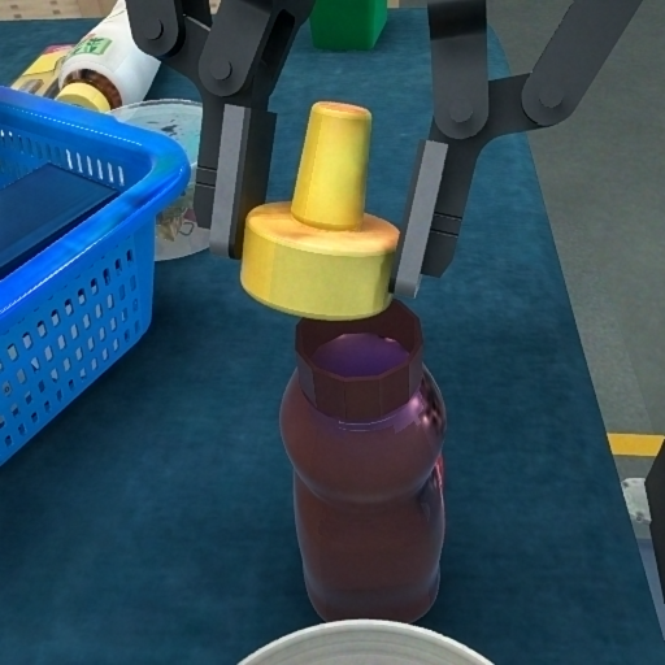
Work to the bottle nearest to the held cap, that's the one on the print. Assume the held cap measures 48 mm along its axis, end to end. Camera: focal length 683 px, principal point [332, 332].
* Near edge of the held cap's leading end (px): [322, 322]
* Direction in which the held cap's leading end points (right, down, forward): [-0.14, 0.90, 0.41]
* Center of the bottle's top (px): [358, 333]

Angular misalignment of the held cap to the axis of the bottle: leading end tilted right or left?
Left
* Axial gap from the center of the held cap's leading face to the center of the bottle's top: 9.9 mm
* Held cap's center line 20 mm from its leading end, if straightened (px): [310, 230]

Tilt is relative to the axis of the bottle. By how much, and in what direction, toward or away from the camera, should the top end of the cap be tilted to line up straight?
19° toward the camera

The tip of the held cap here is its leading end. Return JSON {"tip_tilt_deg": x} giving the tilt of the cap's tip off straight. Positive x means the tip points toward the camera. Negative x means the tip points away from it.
{"tip_tilt_deg": 19}

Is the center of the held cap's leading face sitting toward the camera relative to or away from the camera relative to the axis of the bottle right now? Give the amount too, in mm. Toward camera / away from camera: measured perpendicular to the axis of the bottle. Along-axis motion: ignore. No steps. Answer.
7.3 mm away

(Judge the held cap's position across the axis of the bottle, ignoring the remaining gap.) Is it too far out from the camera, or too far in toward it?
Too far out from the camera, 7.3 mm.
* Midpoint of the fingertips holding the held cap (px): [321, 249]
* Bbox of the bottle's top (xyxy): [294, 291, 423, 381]
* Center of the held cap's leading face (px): [316, 290]

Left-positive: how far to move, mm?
-10.5 mm

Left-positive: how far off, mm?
10.5 mm
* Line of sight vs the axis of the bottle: 46°
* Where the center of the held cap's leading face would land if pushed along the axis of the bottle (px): [318, 317]
